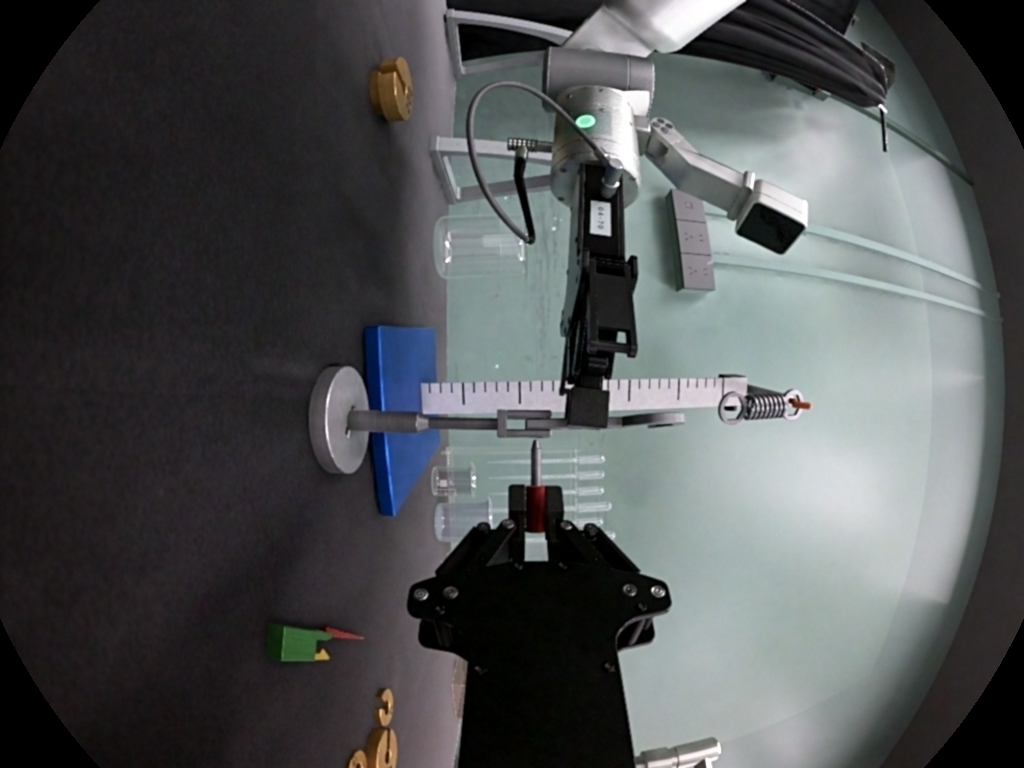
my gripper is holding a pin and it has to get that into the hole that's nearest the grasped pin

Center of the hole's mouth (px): (536, 437)
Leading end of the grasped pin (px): (536, 439)
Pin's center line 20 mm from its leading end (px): (535, 482)
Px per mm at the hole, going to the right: 2.1
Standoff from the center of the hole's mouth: 1 mm
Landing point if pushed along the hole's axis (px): (536, 436)
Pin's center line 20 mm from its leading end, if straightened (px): (535, 482)
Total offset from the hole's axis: 6 mm
